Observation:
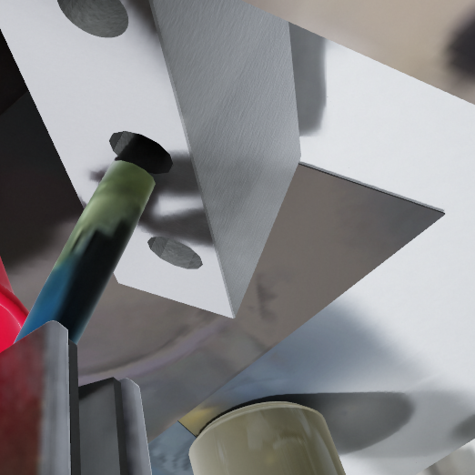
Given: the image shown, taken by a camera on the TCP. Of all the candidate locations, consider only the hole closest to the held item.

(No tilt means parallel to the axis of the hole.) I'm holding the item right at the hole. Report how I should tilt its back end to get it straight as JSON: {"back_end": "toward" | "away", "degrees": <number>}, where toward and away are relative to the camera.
{"back_end": "toward", "degrees": 3}
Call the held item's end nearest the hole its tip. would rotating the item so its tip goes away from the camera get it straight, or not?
yes
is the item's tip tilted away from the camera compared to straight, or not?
no
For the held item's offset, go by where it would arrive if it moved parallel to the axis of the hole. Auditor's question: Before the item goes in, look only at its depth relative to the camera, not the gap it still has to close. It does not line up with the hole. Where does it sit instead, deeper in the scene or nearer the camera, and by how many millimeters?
Deeper in the scene, 6.3 mm
